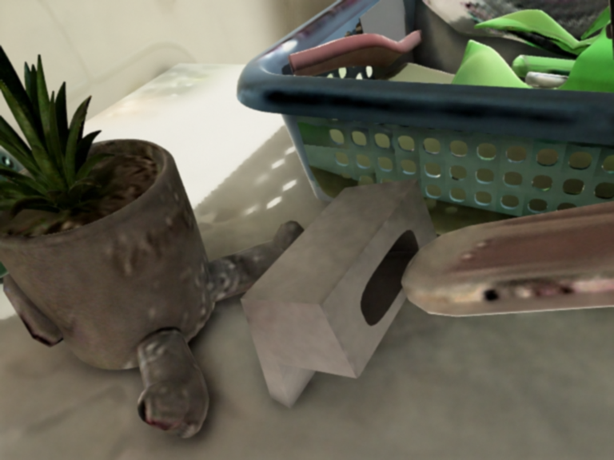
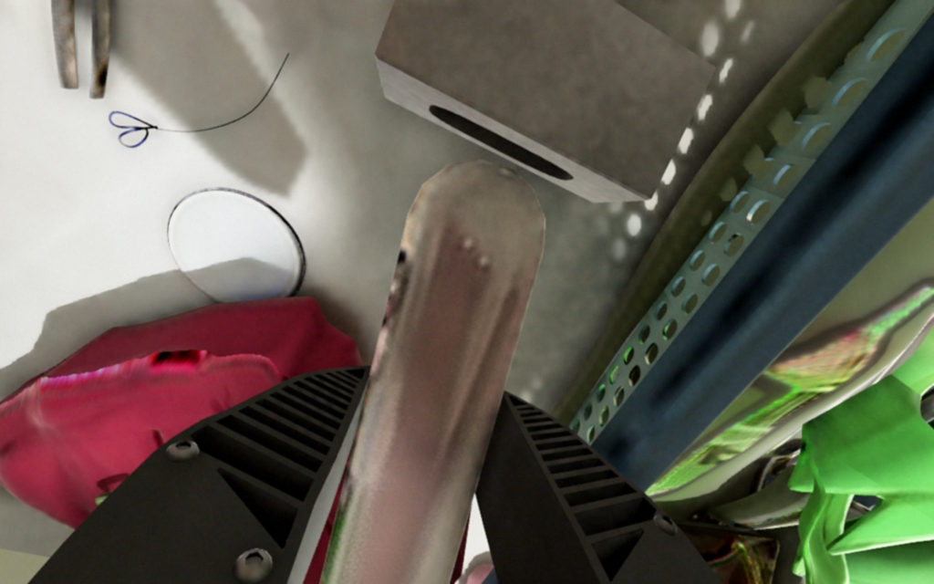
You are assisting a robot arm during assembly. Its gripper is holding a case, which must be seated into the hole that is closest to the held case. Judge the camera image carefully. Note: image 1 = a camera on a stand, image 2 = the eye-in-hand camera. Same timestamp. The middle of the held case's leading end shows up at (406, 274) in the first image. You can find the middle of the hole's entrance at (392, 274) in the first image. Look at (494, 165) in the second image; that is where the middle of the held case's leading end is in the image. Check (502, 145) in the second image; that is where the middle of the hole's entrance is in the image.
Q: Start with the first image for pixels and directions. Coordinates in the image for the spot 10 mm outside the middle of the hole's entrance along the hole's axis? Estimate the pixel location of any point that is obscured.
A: (423, 275)
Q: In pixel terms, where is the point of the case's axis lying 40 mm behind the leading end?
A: (562, 255)
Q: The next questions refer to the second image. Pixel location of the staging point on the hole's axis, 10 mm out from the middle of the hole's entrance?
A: (485, 186)
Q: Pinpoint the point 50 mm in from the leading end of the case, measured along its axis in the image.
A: (442, 365)
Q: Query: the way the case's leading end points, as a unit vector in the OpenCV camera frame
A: [0.25, -0.96, -0.12]
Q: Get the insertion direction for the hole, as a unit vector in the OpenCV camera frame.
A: [0.40, -0.91, -0.13]
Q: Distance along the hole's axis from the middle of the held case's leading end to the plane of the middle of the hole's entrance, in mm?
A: 4.7 mm
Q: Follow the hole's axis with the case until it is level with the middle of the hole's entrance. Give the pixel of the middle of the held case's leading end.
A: (503, 145)
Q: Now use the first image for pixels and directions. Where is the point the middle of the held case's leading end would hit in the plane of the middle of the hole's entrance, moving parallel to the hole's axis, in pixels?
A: (392, 274)
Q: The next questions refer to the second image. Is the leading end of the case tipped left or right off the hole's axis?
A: Left
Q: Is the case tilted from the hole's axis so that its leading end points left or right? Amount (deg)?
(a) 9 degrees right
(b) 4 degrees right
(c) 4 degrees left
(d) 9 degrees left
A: d
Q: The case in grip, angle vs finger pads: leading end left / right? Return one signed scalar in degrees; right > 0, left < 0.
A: 0
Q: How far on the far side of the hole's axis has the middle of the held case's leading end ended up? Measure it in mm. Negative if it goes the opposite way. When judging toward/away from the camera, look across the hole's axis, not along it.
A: 0.0
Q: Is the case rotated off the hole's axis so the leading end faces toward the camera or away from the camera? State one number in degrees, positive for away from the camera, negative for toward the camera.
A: 1
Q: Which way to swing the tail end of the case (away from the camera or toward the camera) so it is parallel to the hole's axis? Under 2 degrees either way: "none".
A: none
